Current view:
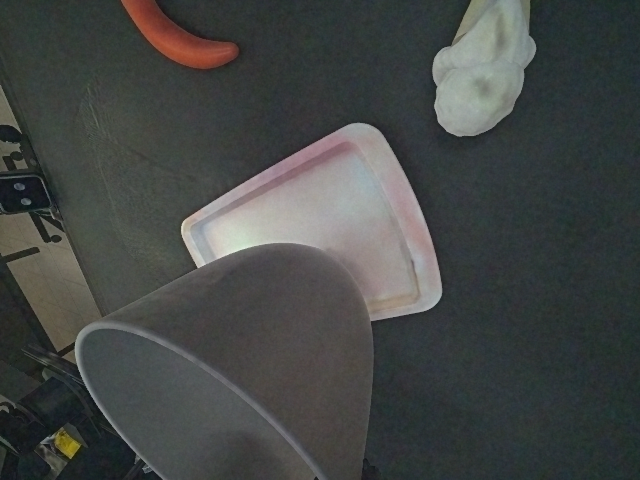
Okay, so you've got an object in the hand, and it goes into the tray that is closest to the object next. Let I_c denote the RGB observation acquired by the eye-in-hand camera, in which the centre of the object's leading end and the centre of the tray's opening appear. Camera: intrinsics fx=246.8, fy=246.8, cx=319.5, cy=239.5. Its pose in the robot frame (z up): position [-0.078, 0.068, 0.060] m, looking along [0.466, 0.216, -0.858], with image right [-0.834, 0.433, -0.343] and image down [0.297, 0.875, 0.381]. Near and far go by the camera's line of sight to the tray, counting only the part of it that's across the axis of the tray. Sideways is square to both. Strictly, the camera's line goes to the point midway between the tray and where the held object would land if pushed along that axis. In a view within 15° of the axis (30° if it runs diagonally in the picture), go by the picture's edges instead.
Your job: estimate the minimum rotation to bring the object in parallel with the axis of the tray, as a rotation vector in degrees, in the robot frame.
[0, -2, 0]

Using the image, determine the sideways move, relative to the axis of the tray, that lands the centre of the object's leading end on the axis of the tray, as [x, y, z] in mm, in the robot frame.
[23.4, -19.6, 0.0]

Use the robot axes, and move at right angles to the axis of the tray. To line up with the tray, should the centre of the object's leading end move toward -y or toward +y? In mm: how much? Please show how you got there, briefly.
Move to the right ≈ -28.3 mm, along [-0.46, 0.89, 0.00]
Move further from the camera ≈ 11.6 mm, along [0.89, 0.46, 0.00]
y: -28.3 × 0.89 + 11.6 × 0.46 = -19.9 mm
Final answer: -y, 19.9 mm

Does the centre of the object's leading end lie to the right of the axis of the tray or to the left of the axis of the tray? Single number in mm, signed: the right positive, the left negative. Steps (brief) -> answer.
Leading end at (309, 290), tray at (289, 260)
Gap along the axis ≈ 26.8 mm
Pushed straight in, it lands at (321, 273)
Its miss has a component of 32.7 px to the right
Scale that way ≈ 1.16 px/mm
Offset = 32.7 / 1.16 = 28.2 mm
Final answer: 28.2

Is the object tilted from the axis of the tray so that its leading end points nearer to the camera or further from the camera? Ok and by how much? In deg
nearer, 1°

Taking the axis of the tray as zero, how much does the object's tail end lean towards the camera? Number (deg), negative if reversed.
-1
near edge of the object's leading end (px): (339, 259)
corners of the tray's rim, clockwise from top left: (184, 229), (360, 131), (430, 302), (249, 333)
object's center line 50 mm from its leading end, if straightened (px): (277, 338)
